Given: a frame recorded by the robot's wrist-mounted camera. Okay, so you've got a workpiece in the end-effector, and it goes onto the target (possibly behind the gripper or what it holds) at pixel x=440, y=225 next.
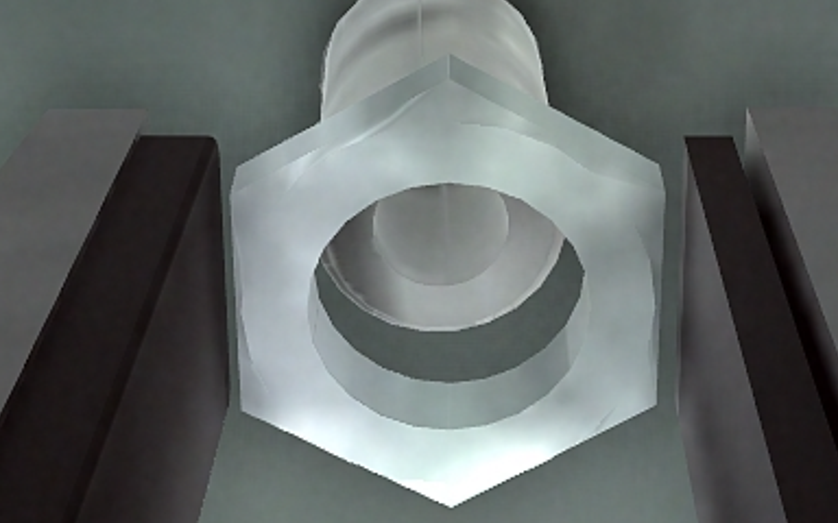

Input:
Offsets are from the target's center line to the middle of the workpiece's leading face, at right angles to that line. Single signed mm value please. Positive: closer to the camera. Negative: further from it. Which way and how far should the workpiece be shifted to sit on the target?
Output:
1

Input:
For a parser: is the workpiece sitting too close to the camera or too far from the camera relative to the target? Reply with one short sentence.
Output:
It is too far from the camera.

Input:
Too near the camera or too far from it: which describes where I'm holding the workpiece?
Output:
Too far from it.

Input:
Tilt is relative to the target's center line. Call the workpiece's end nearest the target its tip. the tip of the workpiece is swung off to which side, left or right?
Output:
right

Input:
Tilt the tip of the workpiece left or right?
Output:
Left
